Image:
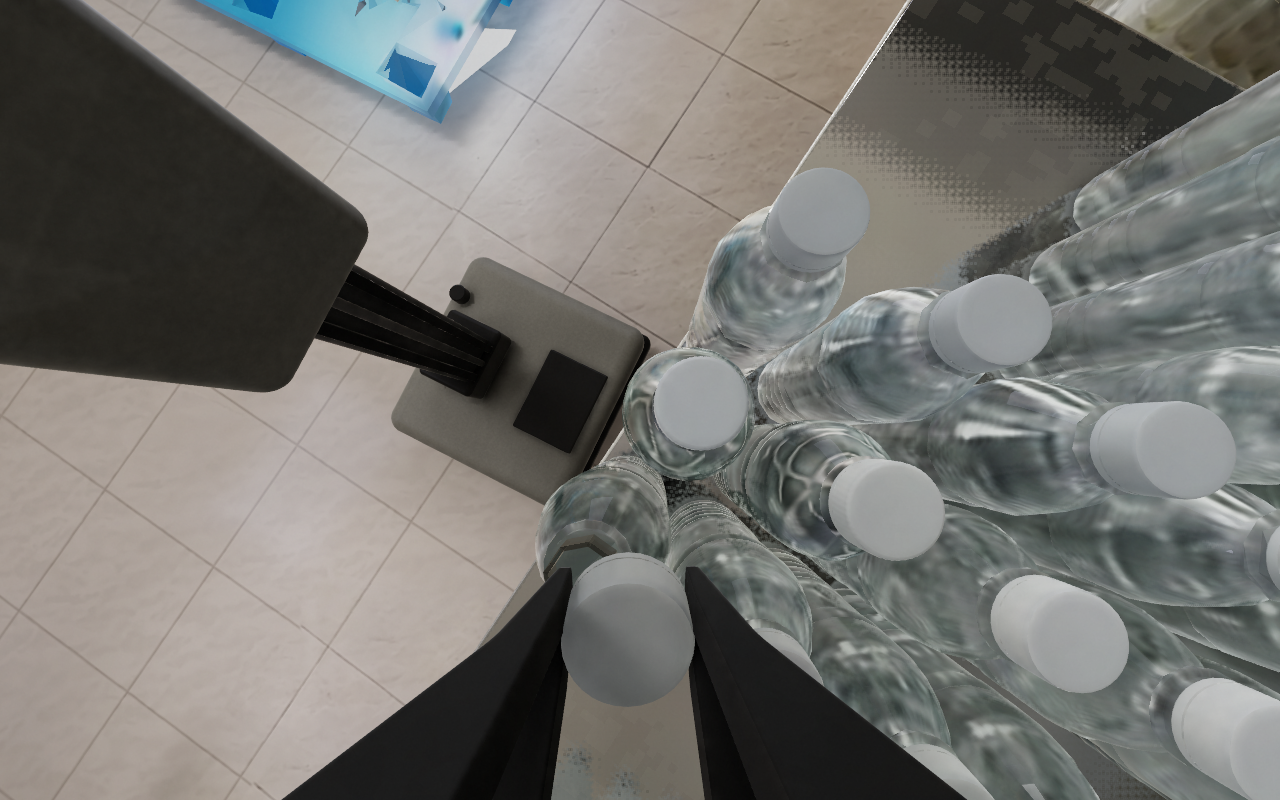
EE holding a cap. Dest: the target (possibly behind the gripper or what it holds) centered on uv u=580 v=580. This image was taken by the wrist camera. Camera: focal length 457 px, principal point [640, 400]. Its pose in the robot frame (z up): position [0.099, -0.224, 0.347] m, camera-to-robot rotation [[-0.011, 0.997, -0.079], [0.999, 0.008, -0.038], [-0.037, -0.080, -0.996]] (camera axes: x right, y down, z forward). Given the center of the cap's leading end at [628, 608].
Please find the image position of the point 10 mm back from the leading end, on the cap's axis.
[628, 634]

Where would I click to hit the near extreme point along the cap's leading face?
[648, 554]

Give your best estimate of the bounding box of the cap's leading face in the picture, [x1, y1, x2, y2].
[568, 551, 687, 664]

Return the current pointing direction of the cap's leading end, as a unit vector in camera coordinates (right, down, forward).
[-0.03, -0.10, 0.99]

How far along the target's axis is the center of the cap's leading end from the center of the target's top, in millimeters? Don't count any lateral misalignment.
27 mm

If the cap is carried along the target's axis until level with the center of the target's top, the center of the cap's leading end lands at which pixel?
[633, 574]

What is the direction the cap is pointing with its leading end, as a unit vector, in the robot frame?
[-0.18, -0.07, -0.98]

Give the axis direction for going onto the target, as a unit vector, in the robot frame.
[0.00, 0.00, -1.00]

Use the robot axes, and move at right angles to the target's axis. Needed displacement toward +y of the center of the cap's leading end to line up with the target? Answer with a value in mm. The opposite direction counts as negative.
-16

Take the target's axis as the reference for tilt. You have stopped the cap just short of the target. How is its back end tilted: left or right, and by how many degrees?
Right, 7°

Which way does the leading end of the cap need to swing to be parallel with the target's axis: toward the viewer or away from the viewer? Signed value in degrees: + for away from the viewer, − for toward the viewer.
9

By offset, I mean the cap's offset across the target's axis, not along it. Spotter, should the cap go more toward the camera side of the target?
No
